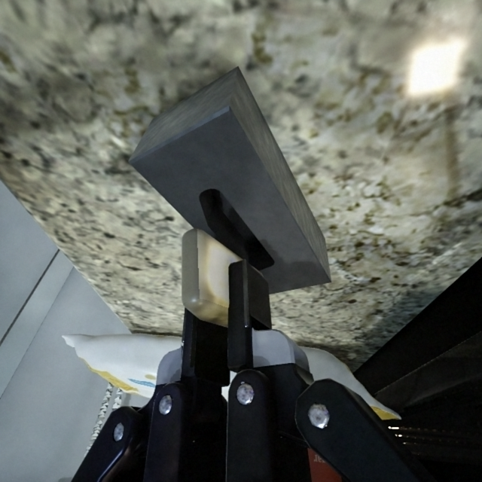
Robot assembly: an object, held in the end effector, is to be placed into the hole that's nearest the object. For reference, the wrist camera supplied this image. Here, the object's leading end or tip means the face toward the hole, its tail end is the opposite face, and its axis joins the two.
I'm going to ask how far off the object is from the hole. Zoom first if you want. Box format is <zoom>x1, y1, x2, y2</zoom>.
<zoom>130, 140, 330, 340</zoom>
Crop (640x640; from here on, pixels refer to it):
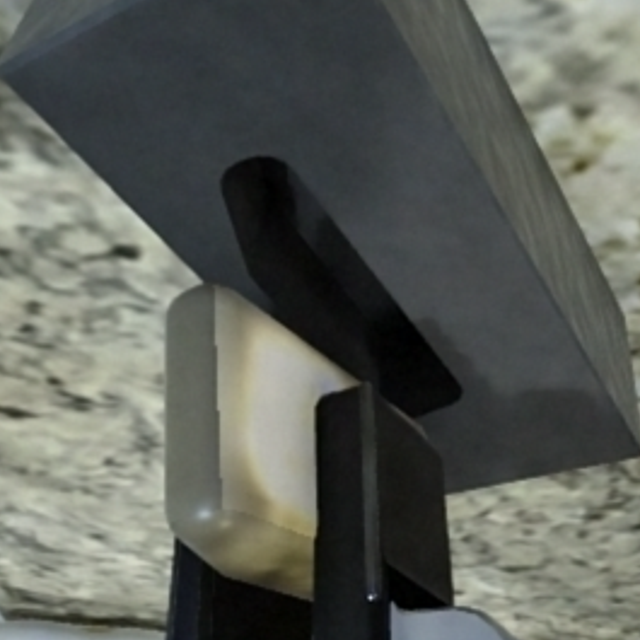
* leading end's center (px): [298, 377]
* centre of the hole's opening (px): [339, 311]
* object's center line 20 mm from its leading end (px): [311, 525]
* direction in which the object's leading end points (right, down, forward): [-0.11, -0.85, 0.51]
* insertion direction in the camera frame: [0.08, -0.77, 0.63]
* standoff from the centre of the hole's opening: 12 mm
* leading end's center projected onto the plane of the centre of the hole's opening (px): [308, 310]

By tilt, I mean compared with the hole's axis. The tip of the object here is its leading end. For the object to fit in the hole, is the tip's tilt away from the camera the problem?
No

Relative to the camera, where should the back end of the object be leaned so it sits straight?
Toward the camera

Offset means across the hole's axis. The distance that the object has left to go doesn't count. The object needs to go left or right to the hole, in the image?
Right

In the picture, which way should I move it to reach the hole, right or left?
right

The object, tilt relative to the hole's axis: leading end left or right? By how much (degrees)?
left, 12 degrees

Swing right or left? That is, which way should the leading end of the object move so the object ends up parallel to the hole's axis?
right
